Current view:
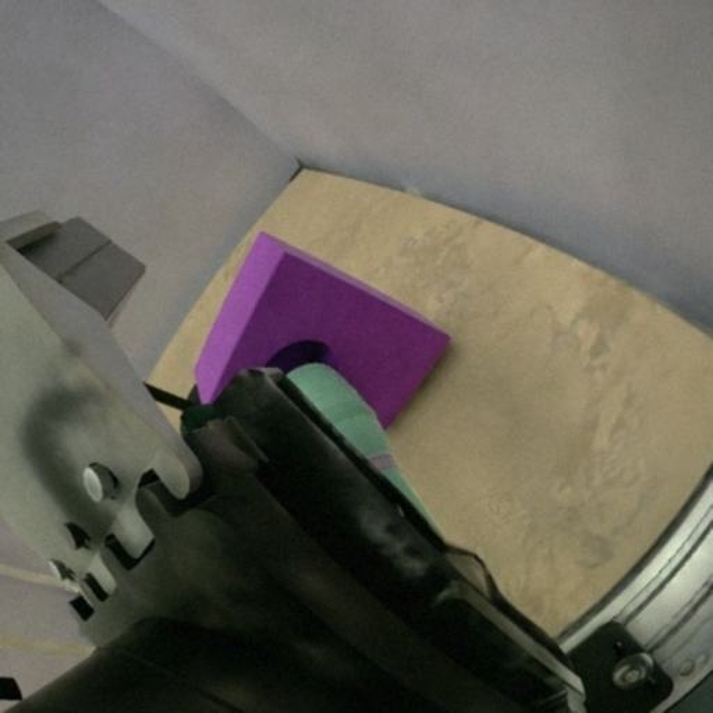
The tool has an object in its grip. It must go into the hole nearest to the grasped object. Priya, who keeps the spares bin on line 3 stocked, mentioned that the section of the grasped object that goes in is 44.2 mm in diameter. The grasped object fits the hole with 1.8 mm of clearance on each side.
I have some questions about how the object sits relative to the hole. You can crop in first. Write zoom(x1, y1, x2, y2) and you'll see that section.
zoom(220, 300, 370, 450)
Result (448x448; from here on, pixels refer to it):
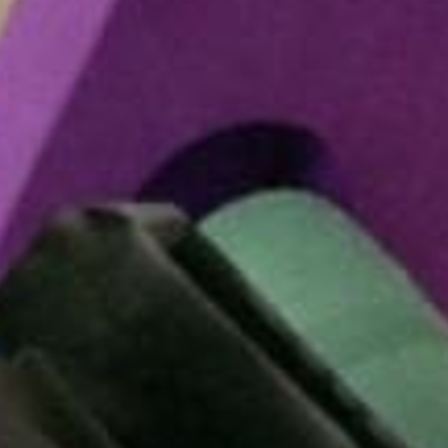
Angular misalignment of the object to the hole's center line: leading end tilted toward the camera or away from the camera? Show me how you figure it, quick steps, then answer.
Leading end at (247, 254)
10 mm back along its center line: (269, 293)
If it were straight, that would be at (268, 288)
The difference has a component of 5.7 px away from the camera
At about 3.88 px/mm, that's 5.7 / 3.88 = 1.5 mm
Its rear end leans asin(1.5 / 10) = 9° that way, so its leading end points toward the camera
Final answer: toward
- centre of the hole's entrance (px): (238, 232)
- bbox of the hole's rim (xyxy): [116, 120, 353, 330]
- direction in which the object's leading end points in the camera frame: [-0.49, -0.65, 0.59]
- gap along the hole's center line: 6.2 mm
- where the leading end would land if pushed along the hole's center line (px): (234, 234)
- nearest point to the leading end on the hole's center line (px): (251, 252)
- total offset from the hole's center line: 0.9 mm
